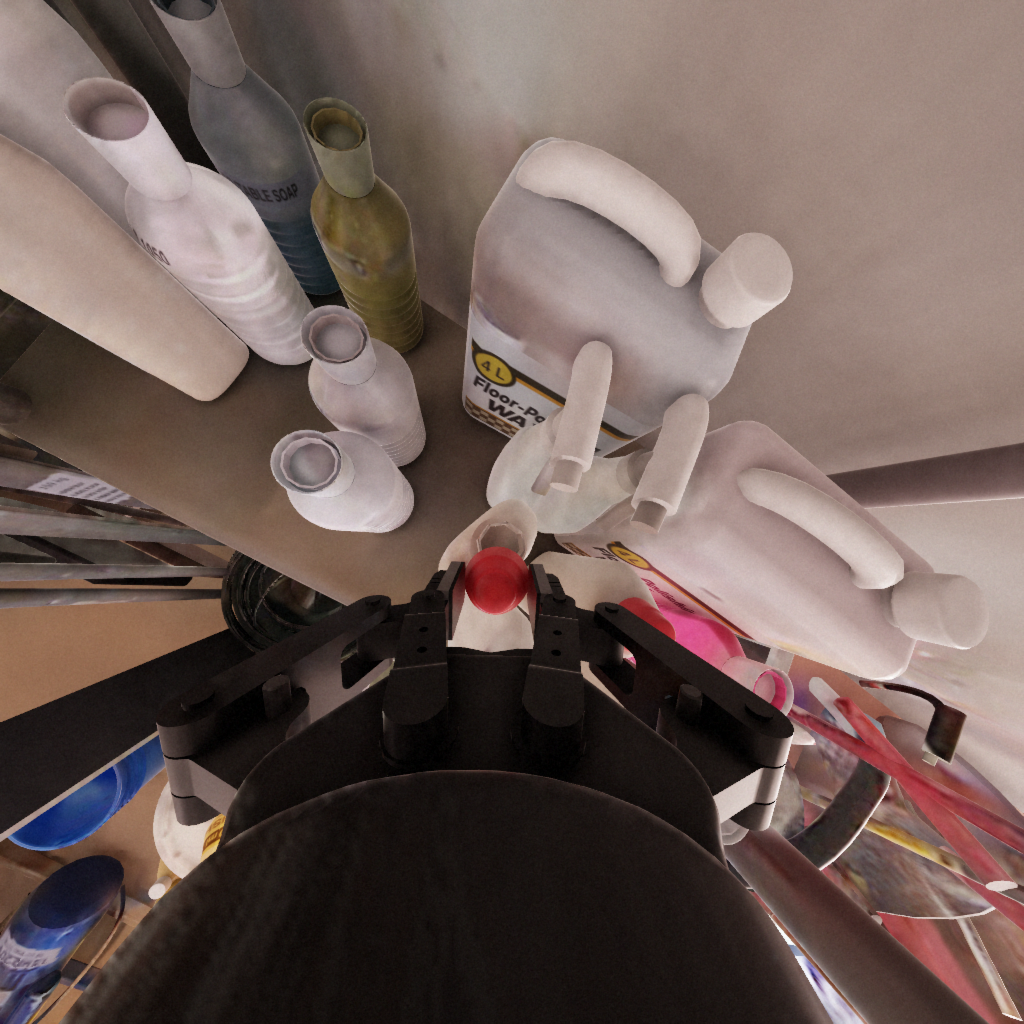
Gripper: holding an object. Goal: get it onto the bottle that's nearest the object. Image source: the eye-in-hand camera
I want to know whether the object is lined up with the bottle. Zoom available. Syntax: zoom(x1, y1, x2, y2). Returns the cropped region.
zoom(390, 480, 580, 670)
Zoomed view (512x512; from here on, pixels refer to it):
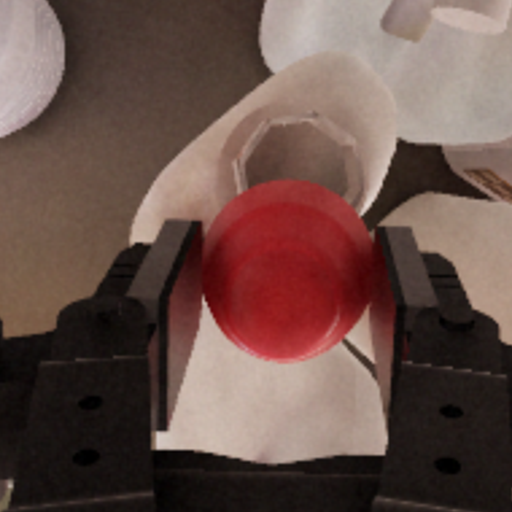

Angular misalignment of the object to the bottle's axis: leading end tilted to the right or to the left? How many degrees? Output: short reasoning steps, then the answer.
Leading end at (288, 267)
20 mm back along its center line: (284, 289)
If it were straight, that would be at (305, 282)
The difference has a component of 19.9 px to the left
At about 5.65 px/mm, that's 19.9 / 5.65 = 3.5 mm
Its back end leans asin(3.5 / 20) = 10° that way, so its leading end points to the right
=> 10 degrees right

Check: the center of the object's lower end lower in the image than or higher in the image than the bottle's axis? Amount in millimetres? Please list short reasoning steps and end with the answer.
Leading end at (288, 267), bottle at (303, 176)
Gap along the axis ≈ 10.0 mm
Pushed straight on, it lands at (281, 260)
Its miss has a component of 84.1 px toward the bottom of the picture
Scale that way ≈ 4.76 px/mm
Offset = 84.1 / 4.76 = 17.7 mm
=> 17.7 mm lower

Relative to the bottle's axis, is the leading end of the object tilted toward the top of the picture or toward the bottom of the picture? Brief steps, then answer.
Leading end at (288, 267)
20 mm back along its center line: (284, 289)
If it were straight, that would be at (305, 282)
The difference has a component of 6.8 px toward the bottom of the picture
At about 5.81 px/mm, that's 6.8 / 5.81 = 1.2 mm
Its back end leans asin(1.2 / 20) = 3° that way, so its leading end points toward the top of the picture
=> up
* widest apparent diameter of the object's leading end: 177 px
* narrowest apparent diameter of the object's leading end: 174 px
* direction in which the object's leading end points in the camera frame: [-0.02, 0.02, 1.00]
